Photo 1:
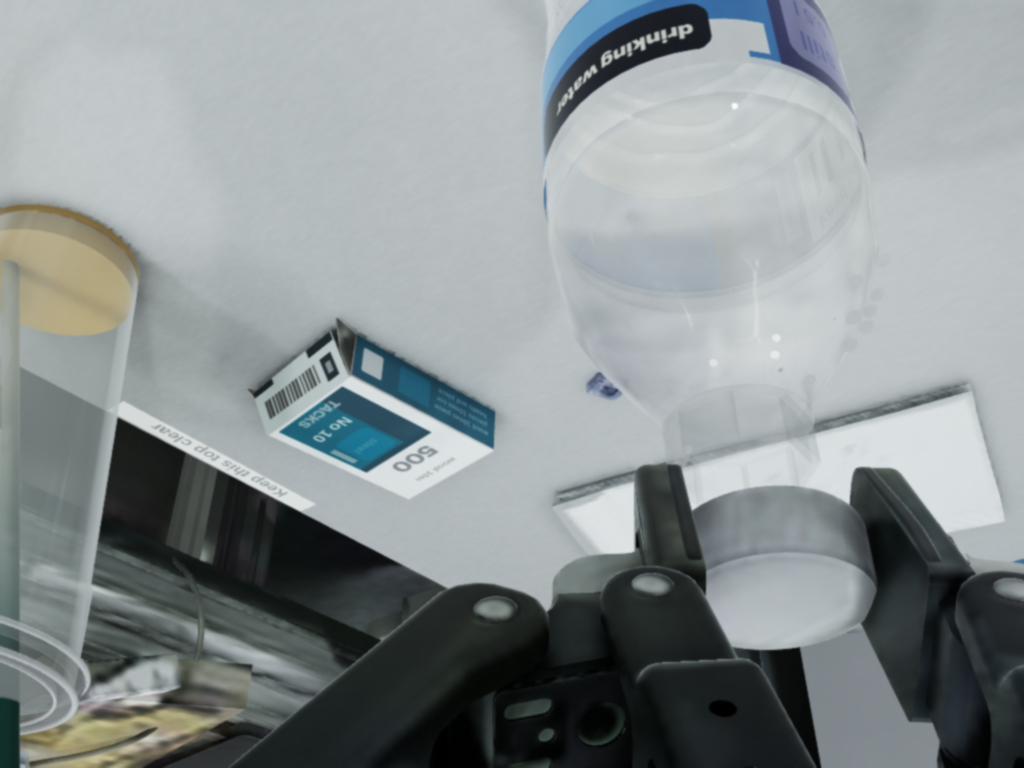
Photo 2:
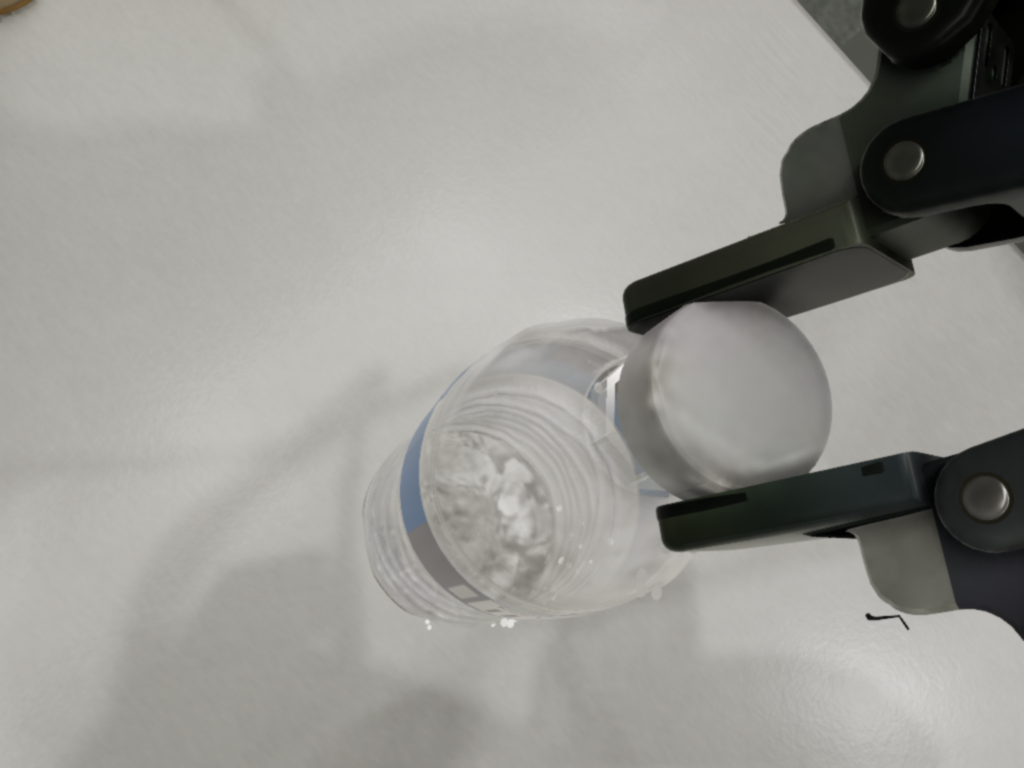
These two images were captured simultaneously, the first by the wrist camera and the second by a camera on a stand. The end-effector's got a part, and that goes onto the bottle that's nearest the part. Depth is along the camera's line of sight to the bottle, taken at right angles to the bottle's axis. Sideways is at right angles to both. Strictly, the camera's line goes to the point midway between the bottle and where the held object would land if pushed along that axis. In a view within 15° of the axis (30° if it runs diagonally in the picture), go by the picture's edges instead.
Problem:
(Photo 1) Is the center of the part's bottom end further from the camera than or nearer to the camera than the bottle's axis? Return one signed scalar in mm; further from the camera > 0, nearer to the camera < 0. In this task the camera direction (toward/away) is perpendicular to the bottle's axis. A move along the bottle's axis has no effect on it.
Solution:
0.6
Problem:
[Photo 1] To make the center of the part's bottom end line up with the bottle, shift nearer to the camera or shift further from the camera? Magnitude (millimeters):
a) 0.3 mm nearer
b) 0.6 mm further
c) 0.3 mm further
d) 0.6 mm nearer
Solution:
d
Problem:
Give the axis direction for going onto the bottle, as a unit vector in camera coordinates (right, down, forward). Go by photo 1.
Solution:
[0.00, -0.81, 0.59]
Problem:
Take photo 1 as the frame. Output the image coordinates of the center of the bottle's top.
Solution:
(743, 473)
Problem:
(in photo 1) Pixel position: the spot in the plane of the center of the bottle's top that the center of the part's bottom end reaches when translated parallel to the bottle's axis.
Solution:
(756, 473)
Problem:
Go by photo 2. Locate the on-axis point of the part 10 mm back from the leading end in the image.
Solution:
(738, 394)
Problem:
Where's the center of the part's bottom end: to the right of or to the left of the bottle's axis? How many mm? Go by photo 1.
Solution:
Right, 2.0 mm
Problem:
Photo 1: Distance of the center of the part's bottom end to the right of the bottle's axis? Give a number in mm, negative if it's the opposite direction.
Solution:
2.0
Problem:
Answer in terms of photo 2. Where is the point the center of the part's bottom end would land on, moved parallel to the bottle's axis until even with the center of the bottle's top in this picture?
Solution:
(673, 426)
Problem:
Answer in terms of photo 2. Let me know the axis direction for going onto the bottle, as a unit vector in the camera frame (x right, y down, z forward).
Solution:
[-0.24, 0.24, 0.94]
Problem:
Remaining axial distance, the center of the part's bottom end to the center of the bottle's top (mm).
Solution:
11.6 mm
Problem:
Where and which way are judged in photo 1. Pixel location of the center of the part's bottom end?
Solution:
(766, 537)
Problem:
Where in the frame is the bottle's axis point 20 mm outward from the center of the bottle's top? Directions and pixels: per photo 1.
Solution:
(760, 587)
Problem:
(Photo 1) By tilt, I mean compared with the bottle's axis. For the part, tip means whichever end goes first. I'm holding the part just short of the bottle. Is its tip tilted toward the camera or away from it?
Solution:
Away from the camera.
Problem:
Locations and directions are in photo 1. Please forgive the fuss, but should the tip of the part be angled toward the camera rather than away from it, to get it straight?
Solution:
Yes
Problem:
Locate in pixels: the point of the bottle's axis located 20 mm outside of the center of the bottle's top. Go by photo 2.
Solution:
(727, 385)
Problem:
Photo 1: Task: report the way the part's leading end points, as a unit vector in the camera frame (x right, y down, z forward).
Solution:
[0.04, -0.75, 0.65]
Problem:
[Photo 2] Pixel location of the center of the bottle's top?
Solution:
(672, 414)
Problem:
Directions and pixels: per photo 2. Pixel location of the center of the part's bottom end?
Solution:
(703, 411)
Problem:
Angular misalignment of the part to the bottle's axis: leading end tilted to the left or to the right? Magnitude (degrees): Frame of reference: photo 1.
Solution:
Right, 1°
